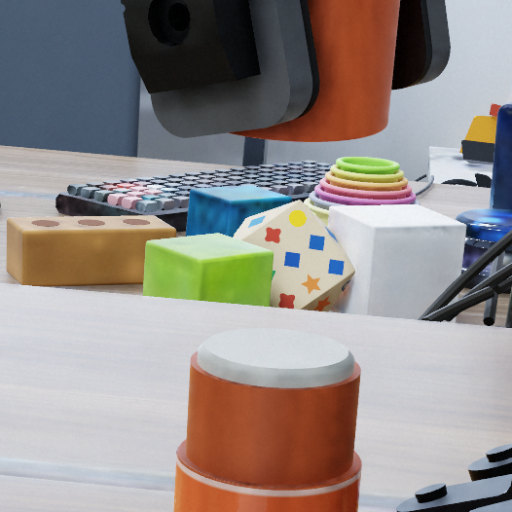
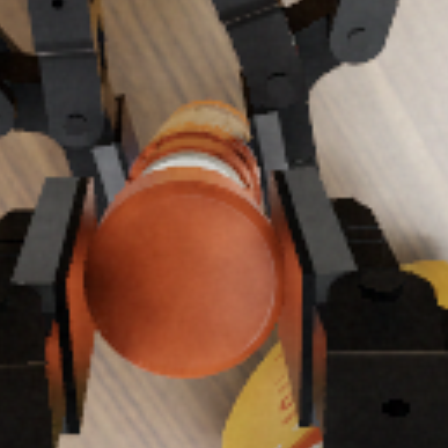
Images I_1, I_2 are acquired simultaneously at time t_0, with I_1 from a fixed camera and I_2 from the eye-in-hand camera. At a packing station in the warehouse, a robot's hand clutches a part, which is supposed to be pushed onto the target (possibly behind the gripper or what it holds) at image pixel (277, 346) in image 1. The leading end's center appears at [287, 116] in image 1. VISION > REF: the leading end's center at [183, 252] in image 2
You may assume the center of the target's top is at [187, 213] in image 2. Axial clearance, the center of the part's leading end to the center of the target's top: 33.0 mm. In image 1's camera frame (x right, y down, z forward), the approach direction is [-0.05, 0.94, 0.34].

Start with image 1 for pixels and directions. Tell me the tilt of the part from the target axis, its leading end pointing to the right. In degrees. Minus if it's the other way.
0
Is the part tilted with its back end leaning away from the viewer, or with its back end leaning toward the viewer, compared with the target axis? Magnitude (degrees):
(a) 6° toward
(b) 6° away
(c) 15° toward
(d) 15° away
a
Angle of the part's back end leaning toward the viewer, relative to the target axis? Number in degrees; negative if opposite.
6
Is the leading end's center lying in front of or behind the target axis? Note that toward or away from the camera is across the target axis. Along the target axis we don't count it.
In front
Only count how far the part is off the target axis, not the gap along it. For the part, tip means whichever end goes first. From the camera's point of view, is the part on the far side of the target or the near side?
The near side
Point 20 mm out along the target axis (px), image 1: [287, 209]
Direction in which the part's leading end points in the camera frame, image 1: [-0.05, 0.90, 0.43]
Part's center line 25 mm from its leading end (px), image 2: [185, 283]
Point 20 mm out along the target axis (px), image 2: [179, 235]
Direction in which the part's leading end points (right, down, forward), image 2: [0.01, 0.09, 1.00]
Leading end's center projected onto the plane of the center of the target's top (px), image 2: [196, 213]
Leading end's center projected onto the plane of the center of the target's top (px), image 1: [270, 348]
